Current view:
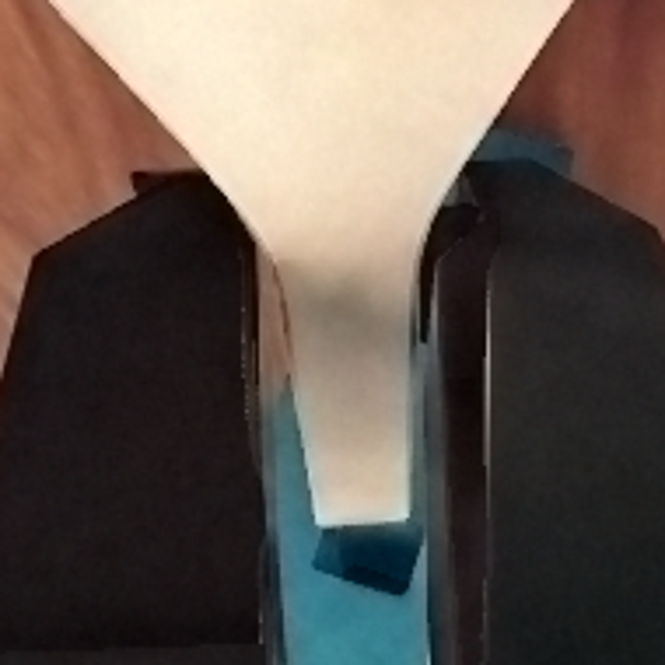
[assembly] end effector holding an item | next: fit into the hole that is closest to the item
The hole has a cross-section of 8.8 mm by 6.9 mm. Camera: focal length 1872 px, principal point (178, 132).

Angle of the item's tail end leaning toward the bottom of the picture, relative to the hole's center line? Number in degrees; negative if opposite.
4
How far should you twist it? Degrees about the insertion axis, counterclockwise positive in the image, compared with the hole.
-20
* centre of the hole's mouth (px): (369, 547)
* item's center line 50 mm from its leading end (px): (336, 306)
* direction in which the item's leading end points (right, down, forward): [0.12, 0.39, 0.91]
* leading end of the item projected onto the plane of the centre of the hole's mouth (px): (367, 547)
